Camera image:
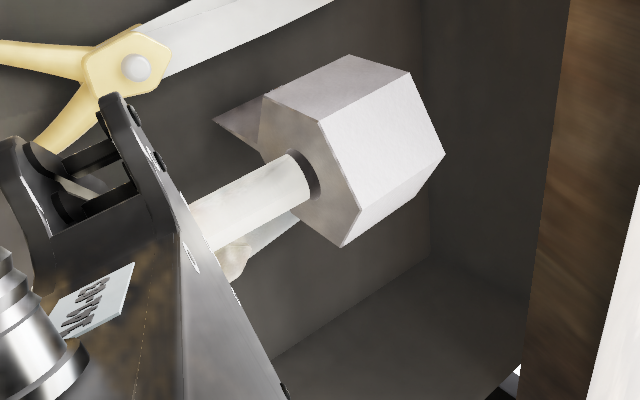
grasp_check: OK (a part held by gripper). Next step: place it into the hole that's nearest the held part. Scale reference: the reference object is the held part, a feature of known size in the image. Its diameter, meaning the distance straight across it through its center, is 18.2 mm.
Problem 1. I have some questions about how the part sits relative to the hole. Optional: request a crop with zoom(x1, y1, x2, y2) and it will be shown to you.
zoom(220, 40, 430, 250)
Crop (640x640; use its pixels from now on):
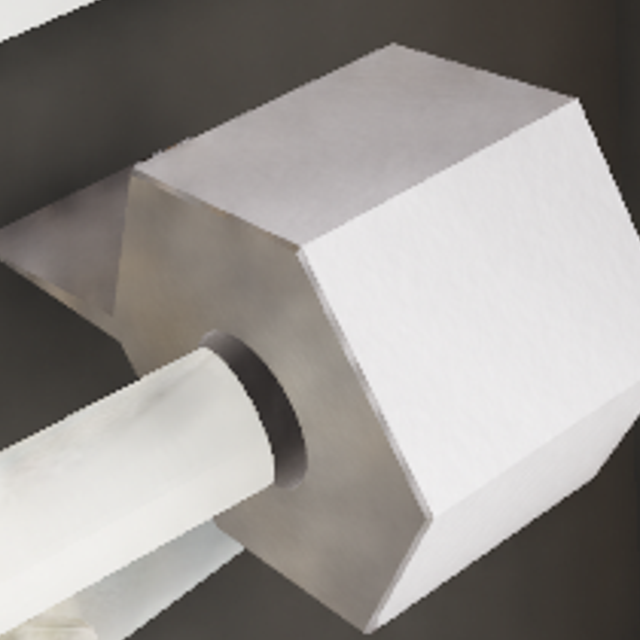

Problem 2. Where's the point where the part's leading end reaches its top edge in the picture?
(199, 348)

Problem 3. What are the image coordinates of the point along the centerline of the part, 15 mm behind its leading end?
(127, 474)

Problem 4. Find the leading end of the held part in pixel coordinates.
(236, 416)

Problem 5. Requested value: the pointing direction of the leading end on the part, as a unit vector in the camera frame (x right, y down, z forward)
[0.84, -0.47, 0.27]

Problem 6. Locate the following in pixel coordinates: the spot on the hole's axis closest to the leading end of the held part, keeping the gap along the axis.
(240, 417)

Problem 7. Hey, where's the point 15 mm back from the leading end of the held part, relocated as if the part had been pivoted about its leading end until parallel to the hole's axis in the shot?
(134, 475)

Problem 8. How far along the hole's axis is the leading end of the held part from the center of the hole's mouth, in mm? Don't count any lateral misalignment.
2 mm

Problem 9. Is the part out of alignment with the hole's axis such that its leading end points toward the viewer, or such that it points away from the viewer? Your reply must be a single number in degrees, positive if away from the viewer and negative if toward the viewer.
-10

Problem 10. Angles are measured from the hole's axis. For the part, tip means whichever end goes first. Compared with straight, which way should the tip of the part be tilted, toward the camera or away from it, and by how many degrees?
Away from the camera, 10°

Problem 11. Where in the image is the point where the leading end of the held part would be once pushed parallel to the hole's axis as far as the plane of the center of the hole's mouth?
(247, 409)

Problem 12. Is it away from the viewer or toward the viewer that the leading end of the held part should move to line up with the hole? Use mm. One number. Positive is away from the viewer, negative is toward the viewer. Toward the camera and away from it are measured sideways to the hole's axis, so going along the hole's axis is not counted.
-1

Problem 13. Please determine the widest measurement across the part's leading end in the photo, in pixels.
152

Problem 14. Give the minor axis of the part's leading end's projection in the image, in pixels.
38

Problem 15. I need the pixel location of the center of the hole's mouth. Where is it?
(250, 411)
